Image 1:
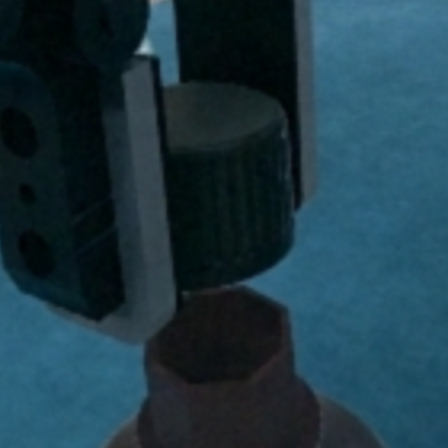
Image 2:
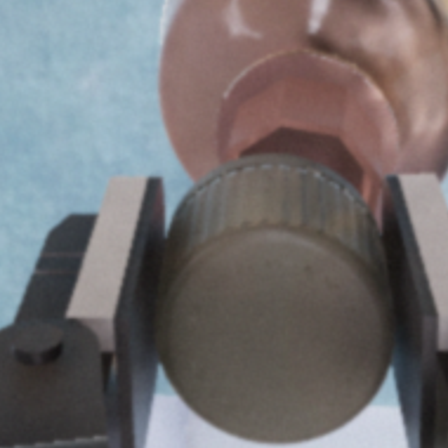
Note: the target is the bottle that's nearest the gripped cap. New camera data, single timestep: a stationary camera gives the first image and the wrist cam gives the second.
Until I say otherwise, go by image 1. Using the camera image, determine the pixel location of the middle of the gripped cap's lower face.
(193, 235)

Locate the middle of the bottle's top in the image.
(217, 333)

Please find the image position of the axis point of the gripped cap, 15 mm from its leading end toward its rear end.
(184, 143)

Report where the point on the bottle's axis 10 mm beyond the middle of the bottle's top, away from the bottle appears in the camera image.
(211, 281)

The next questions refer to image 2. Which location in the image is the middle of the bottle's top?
(298, 193)

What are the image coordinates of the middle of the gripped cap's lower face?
(274, 258)

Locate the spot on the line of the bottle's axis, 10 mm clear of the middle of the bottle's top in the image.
(295, 226)

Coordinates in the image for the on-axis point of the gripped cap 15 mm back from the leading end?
(274, 320)

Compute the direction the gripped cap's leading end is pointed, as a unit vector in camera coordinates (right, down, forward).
[0.02, -0.26, 0.96]

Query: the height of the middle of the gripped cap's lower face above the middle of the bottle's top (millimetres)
19.7 mm

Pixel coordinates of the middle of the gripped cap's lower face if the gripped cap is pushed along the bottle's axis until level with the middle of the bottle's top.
(283, 189)

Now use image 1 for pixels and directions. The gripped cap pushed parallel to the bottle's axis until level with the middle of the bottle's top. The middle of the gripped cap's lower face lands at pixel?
(206, 340)

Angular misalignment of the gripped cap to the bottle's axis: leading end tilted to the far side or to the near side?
near side

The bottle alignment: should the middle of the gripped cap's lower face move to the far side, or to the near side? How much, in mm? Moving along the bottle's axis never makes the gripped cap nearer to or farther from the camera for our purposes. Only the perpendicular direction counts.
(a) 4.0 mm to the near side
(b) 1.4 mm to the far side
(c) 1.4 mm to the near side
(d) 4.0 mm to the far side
b

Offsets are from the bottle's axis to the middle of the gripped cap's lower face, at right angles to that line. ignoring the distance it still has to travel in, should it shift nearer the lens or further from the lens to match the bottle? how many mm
further from the lens, 1.4 mm

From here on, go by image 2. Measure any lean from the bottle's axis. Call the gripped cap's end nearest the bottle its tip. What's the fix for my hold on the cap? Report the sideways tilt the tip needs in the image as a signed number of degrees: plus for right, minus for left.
4°

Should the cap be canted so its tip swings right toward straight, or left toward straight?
Right
